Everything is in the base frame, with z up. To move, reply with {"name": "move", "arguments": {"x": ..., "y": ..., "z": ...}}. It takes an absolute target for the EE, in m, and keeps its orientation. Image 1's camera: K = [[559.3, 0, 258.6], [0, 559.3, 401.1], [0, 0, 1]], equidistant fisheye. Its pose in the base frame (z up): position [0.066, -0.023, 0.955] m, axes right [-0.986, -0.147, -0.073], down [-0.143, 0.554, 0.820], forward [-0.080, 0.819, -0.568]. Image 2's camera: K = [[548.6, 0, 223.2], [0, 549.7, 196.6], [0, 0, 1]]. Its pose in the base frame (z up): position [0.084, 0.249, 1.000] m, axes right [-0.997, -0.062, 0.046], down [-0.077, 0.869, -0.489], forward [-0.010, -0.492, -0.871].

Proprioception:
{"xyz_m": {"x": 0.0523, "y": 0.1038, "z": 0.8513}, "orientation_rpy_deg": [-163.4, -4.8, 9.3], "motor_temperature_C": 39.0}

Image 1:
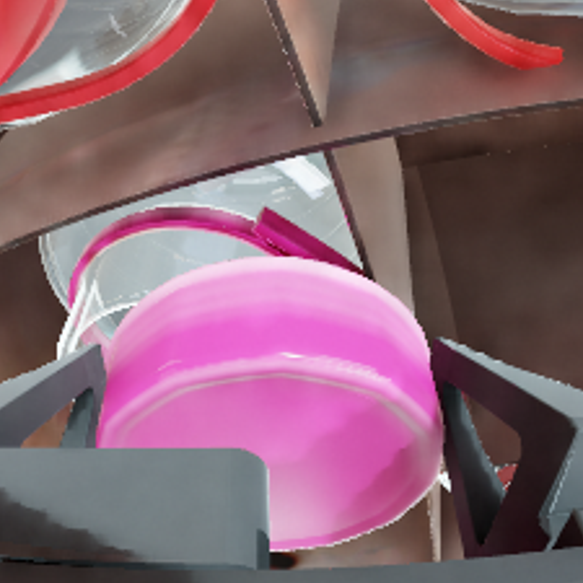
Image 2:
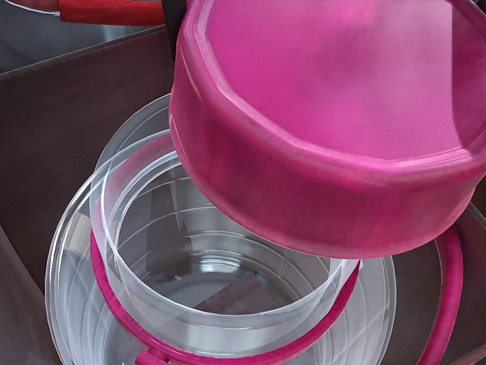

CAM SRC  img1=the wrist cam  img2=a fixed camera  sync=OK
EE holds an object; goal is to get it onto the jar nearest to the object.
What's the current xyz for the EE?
{"x": 0.0523, "y": 0.1038, "z": 0.8513}
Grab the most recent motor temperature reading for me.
39.0 C
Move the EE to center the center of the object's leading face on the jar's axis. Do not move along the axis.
{"name": "move", "arguments": {"x": 0.0831, "y": 0.1275, "z": 0.8513}}
